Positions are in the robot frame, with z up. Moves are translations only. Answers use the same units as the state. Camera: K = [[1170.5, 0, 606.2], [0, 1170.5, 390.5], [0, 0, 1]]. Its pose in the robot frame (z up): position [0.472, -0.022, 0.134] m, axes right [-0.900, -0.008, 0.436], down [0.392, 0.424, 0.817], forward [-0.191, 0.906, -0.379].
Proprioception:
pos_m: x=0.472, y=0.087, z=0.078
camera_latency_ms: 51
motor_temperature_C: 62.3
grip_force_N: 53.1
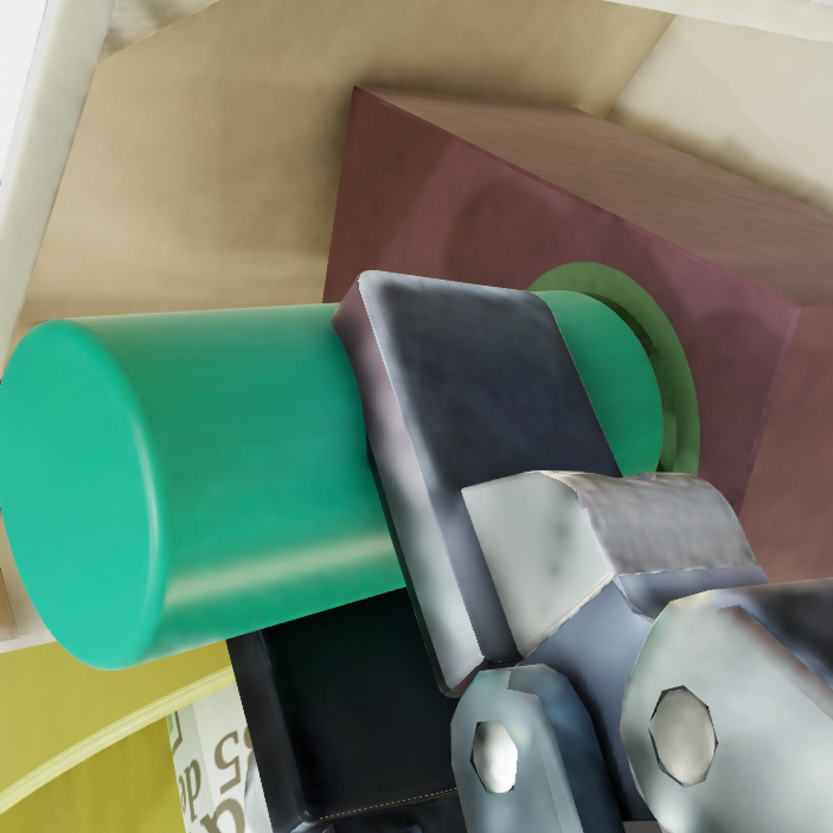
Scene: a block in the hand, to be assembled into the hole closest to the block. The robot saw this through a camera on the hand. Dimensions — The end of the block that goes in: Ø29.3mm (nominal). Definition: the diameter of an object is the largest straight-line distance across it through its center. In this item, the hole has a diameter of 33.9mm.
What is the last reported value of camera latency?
51 ms

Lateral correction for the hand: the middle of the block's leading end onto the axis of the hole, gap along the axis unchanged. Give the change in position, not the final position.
x=0.005, y=0.007, z=-0.003
